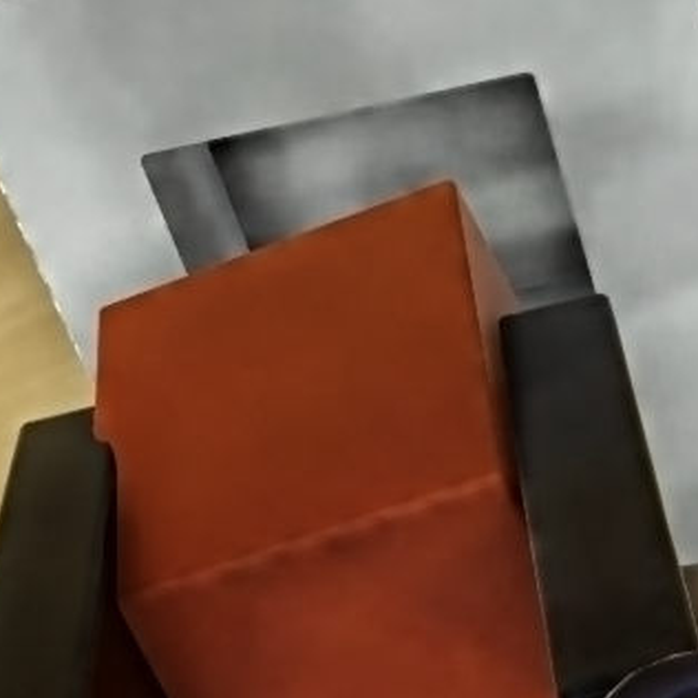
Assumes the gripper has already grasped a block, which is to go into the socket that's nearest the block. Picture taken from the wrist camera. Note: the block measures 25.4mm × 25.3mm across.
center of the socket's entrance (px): (387, 276)
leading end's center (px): (348, 365)
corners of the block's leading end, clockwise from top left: (95, 305), (452, 173), (582, 420), (258, 530)
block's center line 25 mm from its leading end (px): (376, 666)
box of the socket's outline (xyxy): [137, 70, 623, 455]
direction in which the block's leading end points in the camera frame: [-0.06, -0.65, 0.76]
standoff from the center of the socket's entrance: 10.1 mm
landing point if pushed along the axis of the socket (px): (358, 277)
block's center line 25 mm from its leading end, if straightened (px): (316, 635)
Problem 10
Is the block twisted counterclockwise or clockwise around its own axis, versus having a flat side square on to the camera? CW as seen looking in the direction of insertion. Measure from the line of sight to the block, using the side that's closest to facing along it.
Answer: counterclockwise
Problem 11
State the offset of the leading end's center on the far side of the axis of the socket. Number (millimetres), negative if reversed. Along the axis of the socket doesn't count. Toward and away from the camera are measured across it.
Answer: 0.3
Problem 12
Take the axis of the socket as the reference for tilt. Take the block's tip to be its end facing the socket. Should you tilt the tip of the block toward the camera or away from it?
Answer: away
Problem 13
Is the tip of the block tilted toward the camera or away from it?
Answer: toward
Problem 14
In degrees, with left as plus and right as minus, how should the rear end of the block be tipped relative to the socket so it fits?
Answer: +8.4°
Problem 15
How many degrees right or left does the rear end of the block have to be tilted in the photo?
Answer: 8.4° left.
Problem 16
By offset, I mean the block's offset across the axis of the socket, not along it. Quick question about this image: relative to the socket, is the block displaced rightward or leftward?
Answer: It's displaced leftward.
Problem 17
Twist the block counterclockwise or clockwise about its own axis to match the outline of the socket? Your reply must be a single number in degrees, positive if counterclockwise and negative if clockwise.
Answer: -6.7
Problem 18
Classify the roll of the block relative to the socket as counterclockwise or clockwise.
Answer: counterclockwise
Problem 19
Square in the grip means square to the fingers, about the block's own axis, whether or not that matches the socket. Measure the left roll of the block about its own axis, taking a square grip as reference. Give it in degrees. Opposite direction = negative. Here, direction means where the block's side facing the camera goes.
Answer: 9.1
